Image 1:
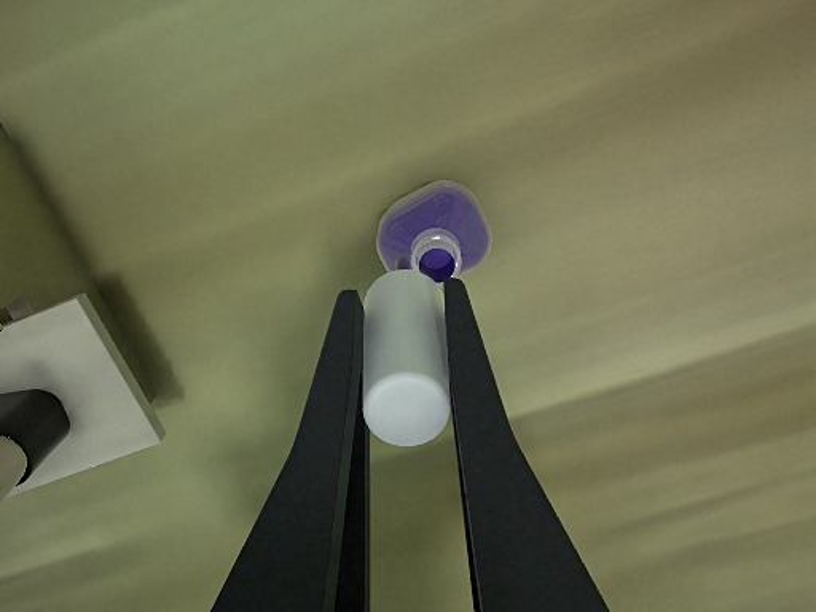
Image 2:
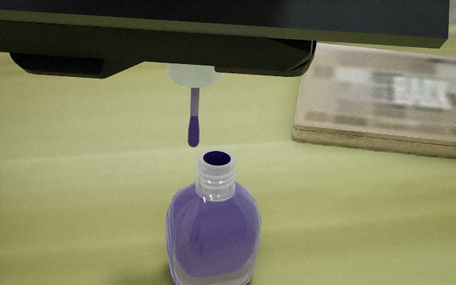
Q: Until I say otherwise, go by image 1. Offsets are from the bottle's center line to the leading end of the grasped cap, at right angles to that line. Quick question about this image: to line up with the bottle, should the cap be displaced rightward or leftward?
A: It should be displaced rightward.
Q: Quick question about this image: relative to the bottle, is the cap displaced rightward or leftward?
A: It's displaced leftward.
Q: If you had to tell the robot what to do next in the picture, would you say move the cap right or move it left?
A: I'd say move it right.
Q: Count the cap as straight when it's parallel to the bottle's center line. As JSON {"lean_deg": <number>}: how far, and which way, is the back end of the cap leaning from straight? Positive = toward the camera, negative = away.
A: {"lean_deg": -4.7}
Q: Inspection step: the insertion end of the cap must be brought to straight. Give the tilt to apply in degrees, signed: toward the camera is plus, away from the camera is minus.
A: -4.7°
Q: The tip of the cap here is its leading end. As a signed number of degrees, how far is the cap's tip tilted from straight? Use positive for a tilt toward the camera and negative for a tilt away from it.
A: +4.7°
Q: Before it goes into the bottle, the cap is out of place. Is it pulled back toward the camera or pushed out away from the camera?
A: Pulled back
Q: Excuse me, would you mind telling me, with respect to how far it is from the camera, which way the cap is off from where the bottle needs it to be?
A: Too near the camera
